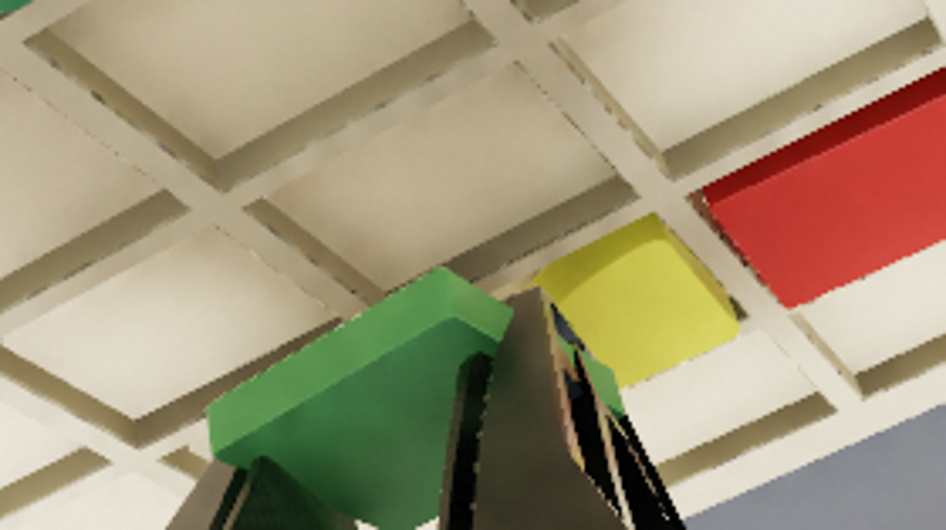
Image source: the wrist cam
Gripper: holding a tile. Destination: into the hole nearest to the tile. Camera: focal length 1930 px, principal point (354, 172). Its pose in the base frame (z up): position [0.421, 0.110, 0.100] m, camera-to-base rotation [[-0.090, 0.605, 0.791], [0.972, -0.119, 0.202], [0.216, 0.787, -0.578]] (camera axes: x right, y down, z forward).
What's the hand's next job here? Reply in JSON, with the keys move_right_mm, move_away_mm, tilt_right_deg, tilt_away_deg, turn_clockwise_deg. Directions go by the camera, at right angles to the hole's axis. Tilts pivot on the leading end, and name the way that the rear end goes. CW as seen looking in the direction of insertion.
{"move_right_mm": 7.4, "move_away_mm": -1.4, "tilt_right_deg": 3, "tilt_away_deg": 2, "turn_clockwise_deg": 9}
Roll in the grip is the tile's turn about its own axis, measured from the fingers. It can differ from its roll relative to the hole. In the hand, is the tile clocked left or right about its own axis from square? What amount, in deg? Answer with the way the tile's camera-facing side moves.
left, 9°
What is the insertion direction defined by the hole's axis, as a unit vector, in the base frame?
[0.00, 0.00, -1.00]
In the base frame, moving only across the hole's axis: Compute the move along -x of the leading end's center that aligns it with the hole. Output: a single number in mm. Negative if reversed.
3.4
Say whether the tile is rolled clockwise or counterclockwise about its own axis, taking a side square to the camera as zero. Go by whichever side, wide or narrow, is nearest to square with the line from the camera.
counterclockwise
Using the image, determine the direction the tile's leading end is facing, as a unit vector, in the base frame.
[0.02, 0.06, -1.00]
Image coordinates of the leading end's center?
(412, 386)
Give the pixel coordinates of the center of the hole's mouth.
(449, 202)
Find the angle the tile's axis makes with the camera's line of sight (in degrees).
59°
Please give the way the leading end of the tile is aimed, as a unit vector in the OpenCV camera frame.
[-0.16, -0.78, 0.61]
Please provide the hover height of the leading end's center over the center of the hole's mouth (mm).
15.7 mm
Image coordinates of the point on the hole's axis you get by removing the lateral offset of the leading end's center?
(495, 354)
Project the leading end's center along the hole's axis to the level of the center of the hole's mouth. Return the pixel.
(370, 234)
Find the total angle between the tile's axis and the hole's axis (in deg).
4°
